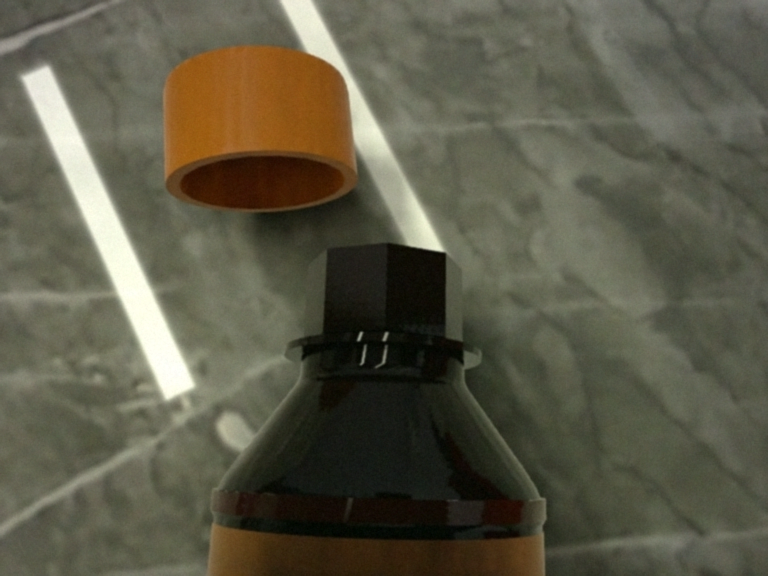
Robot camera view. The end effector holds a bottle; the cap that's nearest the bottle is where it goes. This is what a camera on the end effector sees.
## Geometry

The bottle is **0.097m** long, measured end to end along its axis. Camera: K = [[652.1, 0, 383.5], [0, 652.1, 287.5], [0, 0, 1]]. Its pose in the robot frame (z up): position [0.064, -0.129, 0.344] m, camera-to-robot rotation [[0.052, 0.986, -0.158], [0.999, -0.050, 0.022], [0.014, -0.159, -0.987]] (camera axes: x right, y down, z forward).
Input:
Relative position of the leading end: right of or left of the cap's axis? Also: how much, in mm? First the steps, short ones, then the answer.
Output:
Leading end at (385, 266), cap at (264, 185)
Gap along the axis ≈ 13.7 mm
Pushed straight in, it lands at (377, 178)
Its miss has a component of 113.3 px right
Scale that way ≈ 6.62 px/mm
Offset = 113.3 / 6.62 = 17.1 mm
Answer: 17.1 mm right
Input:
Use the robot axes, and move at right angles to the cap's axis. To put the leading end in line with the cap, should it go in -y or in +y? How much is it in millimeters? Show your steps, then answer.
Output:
Move right ≈ -17.1 mm, along [-0.04, 1.00, -0.06]
Move away from the camera ≈ -0.3 mm, along [0.00, -0.06, -1.00]
y: -17.1 × 1.0 + -0.3 × -0.06 = -17.1 mm
Answer: 17.1 mm -y
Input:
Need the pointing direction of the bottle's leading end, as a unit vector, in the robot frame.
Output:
[-0.99, 0.08, -0.12]
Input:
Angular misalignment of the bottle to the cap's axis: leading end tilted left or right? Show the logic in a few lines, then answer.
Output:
Leading end at (385, 266)
30 mm back along its center line: (379, 474)
If it were straight, that would be at (404, 472)
The difference has a component of 27.1 px left
At about 7.14 px/mm, that's 27.1 / 7.14 = 3.8 mm
Its rear end leans asin(3.8 / 30) = 7° that way, so its leading end points right
Answer: right
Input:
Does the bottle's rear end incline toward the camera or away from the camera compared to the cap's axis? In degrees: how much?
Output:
6 degrees toward
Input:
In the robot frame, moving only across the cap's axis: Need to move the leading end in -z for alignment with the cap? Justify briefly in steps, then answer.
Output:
Move right ≈ -17.1 mm, along [-0.04, 1.00, -0.06]
Move away from the camera ≈ -0.3 mm, along [0.00, -0.06, -1.00]
z: -17.1 × -0.06 + -0.3 × -1.0 = 1.3 mm
Answer: no
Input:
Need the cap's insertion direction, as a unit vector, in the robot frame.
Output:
[-1.00, -0.04, 0.00]
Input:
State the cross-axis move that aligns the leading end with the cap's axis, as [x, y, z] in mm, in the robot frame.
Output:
[0.6, -17.1, 1.3]
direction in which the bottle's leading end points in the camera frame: [0.03, -0.96, 0.27]
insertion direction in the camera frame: [-0.09, -0.98, 0.16]
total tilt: 10 degrees
